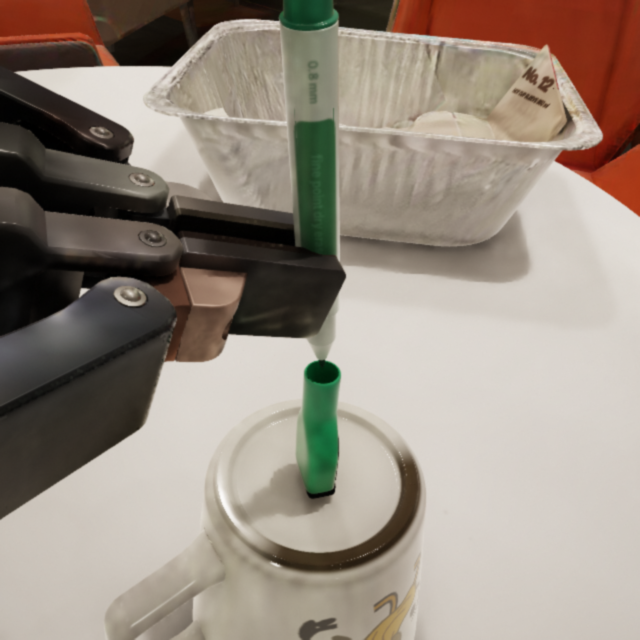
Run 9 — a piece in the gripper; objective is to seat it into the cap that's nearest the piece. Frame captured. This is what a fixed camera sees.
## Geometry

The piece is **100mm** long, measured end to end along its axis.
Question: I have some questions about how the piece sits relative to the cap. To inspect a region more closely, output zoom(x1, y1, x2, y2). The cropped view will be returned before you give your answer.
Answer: zoom(260, 320, 360, 420)
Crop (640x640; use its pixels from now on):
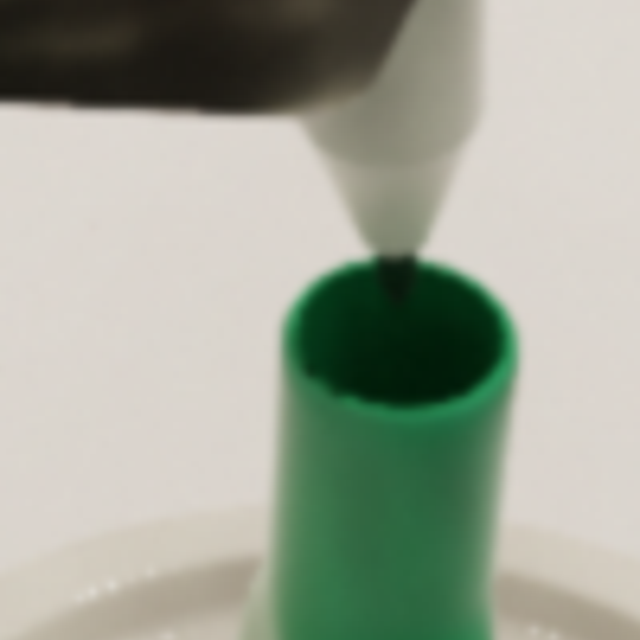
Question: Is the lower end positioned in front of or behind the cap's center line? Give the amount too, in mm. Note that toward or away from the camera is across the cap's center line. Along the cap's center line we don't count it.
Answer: behind, 0.2 mm
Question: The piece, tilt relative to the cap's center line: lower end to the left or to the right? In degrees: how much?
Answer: right, 4°
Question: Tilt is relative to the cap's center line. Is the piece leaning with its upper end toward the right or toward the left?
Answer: Its upper end is leaning toward the left.
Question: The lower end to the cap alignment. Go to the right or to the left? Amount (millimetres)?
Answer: right, 0.2 mm
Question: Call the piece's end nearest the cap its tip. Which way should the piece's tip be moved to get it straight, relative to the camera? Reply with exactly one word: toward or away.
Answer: toward
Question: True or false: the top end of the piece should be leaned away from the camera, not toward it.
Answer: True
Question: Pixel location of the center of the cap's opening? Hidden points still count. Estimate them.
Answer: (400, 334)
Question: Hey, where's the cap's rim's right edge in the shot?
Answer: (505, 343)
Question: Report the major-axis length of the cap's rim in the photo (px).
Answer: 209 px
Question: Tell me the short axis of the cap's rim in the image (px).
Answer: 144 px
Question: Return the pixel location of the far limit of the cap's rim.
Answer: (406, 263)
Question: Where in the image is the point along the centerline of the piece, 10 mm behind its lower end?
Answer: (392, 157)
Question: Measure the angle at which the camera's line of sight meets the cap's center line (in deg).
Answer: 46°
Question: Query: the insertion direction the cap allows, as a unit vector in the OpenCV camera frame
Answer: [-0.06, 0.78, 0.63]
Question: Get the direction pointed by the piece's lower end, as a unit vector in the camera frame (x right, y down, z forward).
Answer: [0.03, 0.69, 0.72]
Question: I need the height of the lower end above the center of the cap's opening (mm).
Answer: 1.4 mm
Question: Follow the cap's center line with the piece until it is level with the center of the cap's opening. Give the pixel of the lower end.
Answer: (396, 330)
